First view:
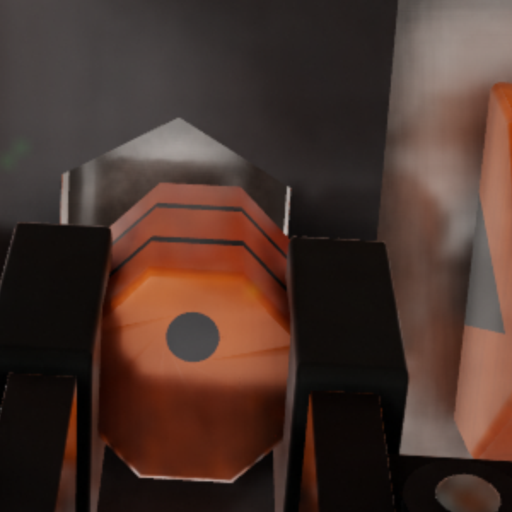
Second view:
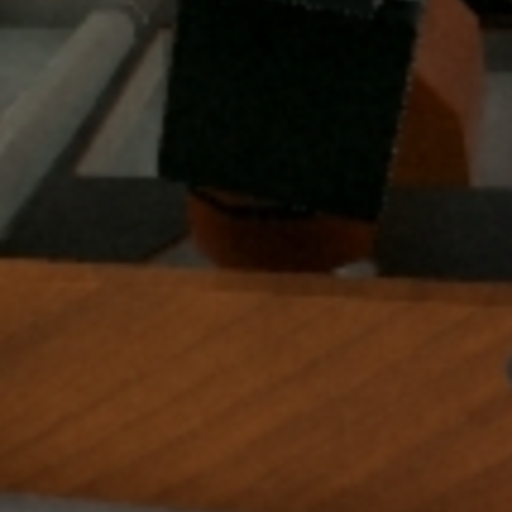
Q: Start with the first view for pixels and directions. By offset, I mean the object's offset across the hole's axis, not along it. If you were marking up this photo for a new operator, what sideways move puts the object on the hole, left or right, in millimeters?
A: Left, 2.0 mm
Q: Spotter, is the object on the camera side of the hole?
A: No
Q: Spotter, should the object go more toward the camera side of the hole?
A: Yes
